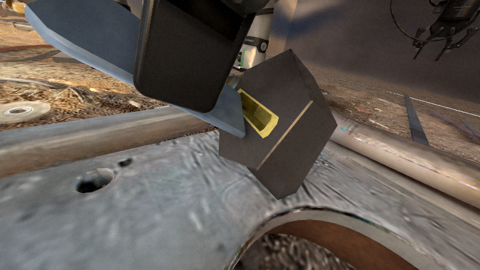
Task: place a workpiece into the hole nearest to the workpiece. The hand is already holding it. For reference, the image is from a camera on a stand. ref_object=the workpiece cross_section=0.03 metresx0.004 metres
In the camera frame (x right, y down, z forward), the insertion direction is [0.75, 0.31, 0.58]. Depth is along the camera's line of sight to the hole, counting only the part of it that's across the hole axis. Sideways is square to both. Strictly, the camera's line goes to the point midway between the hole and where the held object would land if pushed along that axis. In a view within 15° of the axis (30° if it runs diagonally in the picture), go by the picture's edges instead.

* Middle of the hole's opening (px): [249, 108]
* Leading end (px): [239, 113]
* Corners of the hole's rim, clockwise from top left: [241, 91], [273, 116], [261, 132], [233, 103]
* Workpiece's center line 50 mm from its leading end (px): [123, 40]
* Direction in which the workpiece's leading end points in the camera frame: [0.71, 0.35, 0.60]
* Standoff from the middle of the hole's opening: 1.6 mm
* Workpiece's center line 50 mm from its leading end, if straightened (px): [119, 50]

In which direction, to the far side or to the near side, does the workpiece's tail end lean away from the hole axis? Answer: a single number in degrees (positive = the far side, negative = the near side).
-1

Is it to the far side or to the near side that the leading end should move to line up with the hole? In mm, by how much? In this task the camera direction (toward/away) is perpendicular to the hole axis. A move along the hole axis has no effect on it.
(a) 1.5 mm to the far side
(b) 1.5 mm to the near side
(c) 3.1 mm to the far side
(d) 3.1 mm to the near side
d

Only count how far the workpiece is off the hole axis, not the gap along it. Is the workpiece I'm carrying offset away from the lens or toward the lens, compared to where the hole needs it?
It's offset away from the lens.

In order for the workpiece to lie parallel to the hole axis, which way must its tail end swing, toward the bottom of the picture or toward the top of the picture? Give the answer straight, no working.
Down

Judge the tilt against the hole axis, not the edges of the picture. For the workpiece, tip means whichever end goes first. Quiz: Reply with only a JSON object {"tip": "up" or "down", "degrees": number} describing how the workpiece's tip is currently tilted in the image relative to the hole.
{"tip": "down", "degrees": 4}

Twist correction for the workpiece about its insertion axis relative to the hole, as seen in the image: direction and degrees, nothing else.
counterclockwise 25°

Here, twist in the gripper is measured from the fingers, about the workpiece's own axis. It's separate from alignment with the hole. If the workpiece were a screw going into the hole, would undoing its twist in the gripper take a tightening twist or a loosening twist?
It would take a loosening twist of 18 degrees.

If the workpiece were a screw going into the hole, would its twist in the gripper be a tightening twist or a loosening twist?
It would be a tightening twist of 18 degrees.

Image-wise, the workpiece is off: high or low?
Low

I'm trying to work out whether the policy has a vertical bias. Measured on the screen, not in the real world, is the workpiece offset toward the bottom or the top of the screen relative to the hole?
Bottom
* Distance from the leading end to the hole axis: 5.5 mm
